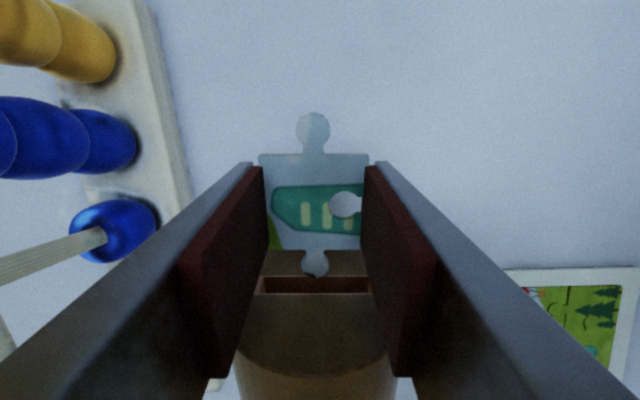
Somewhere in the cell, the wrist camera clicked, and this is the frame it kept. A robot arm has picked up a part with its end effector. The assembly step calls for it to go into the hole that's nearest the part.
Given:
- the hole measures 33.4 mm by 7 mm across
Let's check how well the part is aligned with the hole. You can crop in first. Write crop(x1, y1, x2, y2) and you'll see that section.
crop(190, 60, 480, 350)
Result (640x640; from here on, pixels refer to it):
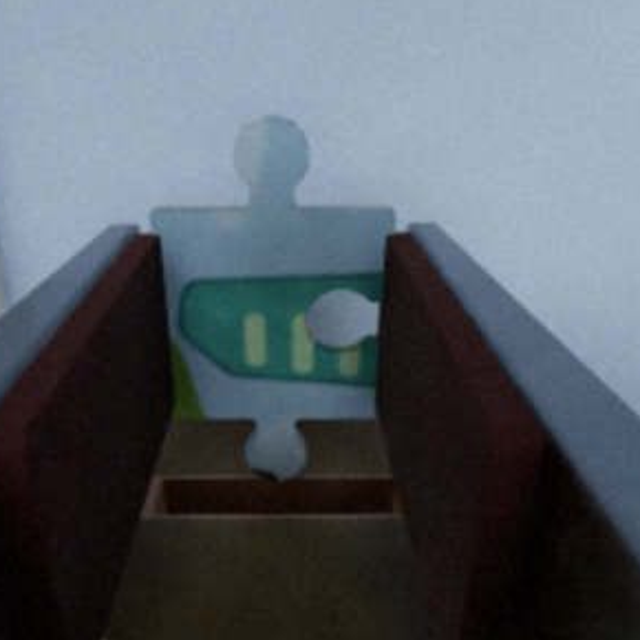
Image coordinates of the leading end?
[276, 476]
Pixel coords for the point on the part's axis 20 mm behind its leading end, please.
[274, 351]
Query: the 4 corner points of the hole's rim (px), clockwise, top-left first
[162, 479], [395, 477], [403, 513], [151, 515]
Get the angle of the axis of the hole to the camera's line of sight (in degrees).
47.2
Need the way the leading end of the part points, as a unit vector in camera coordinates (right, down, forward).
[0.00, 0.92, 0.40]
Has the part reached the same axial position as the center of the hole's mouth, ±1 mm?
yes
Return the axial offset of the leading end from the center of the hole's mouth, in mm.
0.6
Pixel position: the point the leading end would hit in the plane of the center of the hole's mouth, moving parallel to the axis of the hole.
[276, 479]
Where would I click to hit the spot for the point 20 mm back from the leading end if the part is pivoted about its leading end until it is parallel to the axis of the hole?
[272, 353]
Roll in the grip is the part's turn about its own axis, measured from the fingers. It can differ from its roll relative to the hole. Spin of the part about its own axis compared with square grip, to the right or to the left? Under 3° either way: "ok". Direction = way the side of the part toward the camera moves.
ok
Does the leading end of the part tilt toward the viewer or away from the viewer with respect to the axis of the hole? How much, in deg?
2.0° toward
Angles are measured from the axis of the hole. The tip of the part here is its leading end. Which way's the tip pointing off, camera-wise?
Toward the camera.
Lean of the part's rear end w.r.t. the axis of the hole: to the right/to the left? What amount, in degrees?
0.7° right
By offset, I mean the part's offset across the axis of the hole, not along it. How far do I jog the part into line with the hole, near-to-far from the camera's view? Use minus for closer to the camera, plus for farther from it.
-3.3 mm
